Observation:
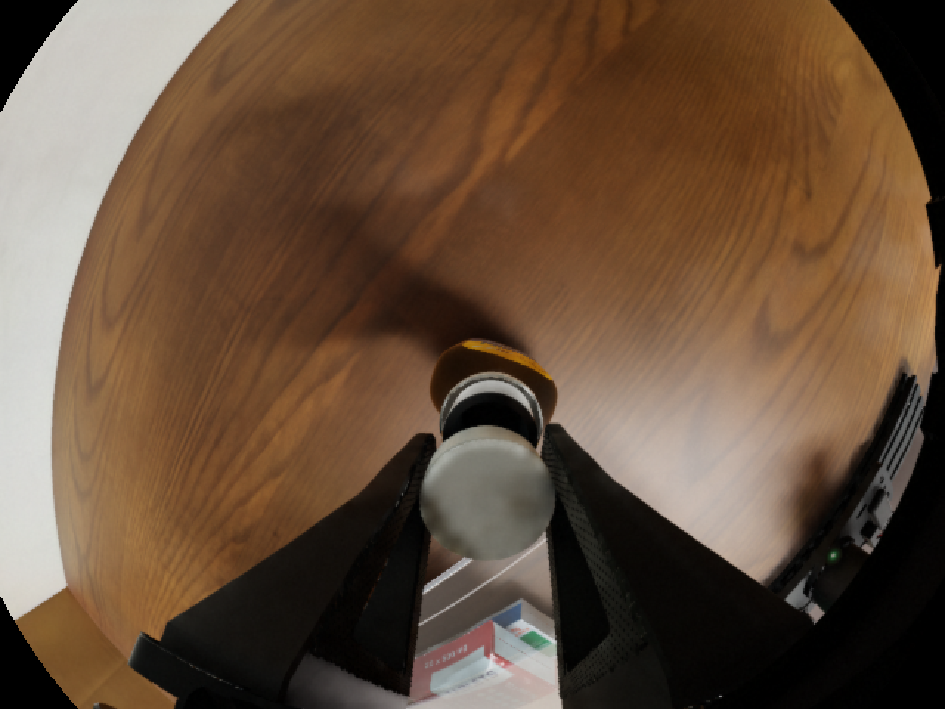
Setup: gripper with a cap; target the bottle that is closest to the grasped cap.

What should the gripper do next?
Tilt the cap's back end 3° to the left and 8° away from the viewer, pivoting on its leading end. Move the cap 11 mm toward the viewer. Then guide it straight on.
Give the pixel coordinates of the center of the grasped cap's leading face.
[486, 484]
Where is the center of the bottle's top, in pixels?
[489, 439]
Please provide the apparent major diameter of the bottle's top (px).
97
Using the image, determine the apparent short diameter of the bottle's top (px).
90
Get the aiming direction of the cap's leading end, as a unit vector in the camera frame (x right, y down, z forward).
[0.01, 0.04, 1.00]
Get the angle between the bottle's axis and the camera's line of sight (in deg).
19
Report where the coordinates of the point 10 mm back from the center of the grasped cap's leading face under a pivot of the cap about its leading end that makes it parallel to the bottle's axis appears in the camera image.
[484, 503]
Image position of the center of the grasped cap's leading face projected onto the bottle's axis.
[489, 445]
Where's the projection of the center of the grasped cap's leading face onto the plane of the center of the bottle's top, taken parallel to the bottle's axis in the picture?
[486, 477]
